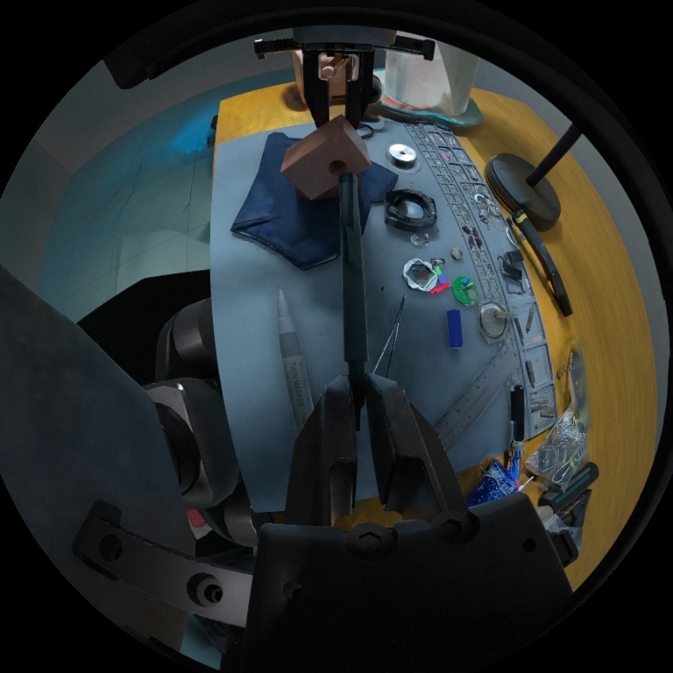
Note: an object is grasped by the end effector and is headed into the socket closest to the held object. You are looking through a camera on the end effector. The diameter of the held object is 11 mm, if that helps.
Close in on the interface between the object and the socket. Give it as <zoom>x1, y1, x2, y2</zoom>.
<zoom>320, 130, 420, 230</zoom>
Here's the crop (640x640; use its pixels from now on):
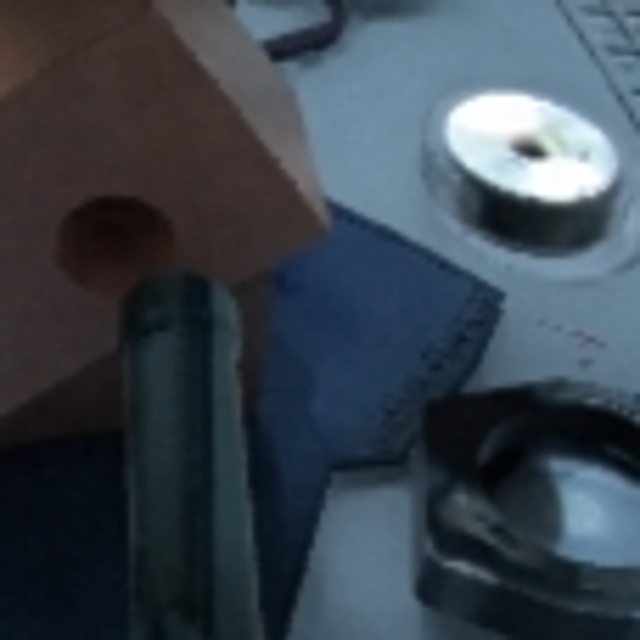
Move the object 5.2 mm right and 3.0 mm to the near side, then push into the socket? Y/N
No. That move goes the wrong way. Tilt the object's back end 8° to the near side, pivoting on its leading end. Shift the object 5.2 mm left and 3.0 mm to the near side. Then guide it straight in.
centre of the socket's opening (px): x=116, y=246
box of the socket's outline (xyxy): [52, 194, 180, 296]
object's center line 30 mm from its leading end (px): x=191, y=536
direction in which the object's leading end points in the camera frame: [-0.02, -0.97, 0.23]
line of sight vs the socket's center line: 30°
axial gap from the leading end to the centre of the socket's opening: 7.7 mm
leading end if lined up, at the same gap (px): x=118, y=285
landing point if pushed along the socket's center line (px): x=172, y=268
